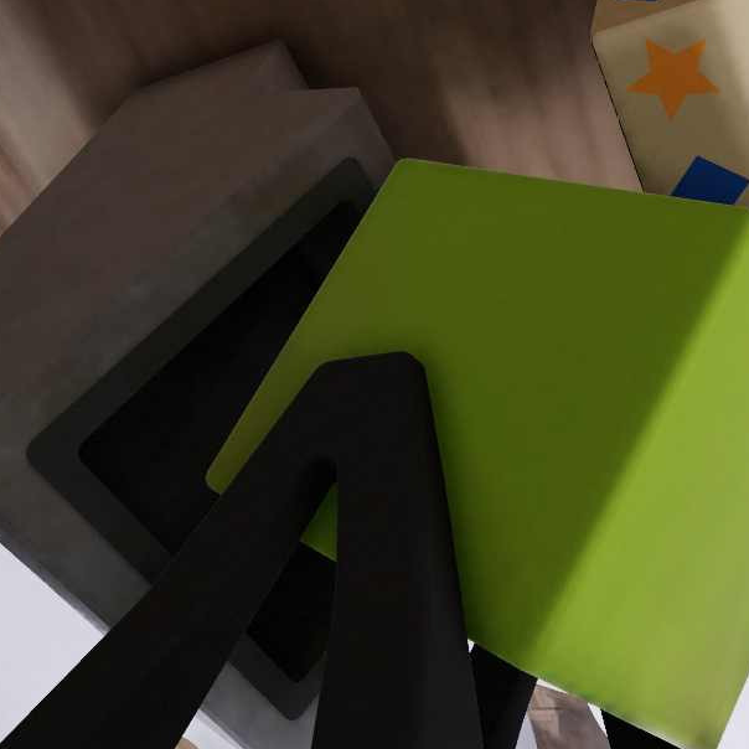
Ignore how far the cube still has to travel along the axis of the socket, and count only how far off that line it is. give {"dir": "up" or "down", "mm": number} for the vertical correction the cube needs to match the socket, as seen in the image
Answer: {"dir": "down", "mm": 12}
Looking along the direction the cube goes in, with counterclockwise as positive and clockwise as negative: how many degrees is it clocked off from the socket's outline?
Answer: 18°
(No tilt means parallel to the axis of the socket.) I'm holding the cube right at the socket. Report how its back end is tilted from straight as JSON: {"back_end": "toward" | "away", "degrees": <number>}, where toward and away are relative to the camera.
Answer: {"back_end": "away", "degrees": 3}
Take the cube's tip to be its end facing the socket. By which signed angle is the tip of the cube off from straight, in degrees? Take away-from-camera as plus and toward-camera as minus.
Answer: -3°
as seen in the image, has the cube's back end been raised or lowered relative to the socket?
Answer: it's been lowered.
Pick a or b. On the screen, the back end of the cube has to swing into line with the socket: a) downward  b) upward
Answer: b
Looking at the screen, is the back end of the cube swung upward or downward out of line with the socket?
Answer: downward
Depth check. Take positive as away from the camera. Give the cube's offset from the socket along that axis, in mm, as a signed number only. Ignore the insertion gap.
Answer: +4
